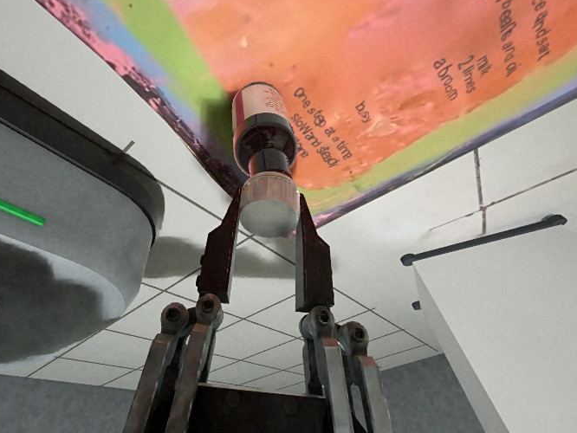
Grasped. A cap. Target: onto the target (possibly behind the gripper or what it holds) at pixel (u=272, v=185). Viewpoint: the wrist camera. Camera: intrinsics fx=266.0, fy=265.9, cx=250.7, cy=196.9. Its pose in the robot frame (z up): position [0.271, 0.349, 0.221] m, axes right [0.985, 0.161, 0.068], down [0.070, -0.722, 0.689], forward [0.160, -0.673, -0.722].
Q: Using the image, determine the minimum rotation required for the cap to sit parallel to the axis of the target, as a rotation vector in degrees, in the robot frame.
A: [-3, 9, 0]

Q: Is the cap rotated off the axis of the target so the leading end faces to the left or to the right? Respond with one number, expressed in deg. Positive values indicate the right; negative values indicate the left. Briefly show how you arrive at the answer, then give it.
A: Leading end at (270, 192)
20 mm back along its center line: (268, 218)
If it were straight, that would be at (274, 218)
The difference has a component of 6.2 px to the left
At about 1.94 px/mm, that's 6.2 / 1.94 = 3.2 mm
Its back end leans asin(3.2 / 20) = 9° that way, so its leading end points to the right
Final answer: 9

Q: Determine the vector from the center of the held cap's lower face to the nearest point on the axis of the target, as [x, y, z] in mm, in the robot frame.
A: [1.9, 0.4, 0.0]

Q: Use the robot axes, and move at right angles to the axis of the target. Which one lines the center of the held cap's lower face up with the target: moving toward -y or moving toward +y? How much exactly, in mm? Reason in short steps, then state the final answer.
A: Move to the right ≈ 1.9 mm, along [0.94, 0.34, 0.00]
Move further from the camera ≈ 0.2 mm, along [0.34, -0.94, 0.00]
y: 1.9 × 0.34 + 0.2 × -0.94 = 0.5 mm
Final answer: +y, 0.5 mm

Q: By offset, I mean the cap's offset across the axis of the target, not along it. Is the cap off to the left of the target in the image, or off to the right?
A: It's off to the left.

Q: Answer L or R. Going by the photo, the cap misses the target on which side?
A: L
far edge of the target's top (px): (274, 199)
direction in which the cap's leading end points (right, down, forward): [0.09, -0.71, 0.70]
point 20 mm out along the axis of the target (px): (277, 209)
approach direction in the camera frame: [-0.07, -0.69, 0.72]
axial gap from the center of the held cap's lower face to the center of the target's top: 5.9 mm
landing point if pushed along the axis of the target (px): (269, 185)
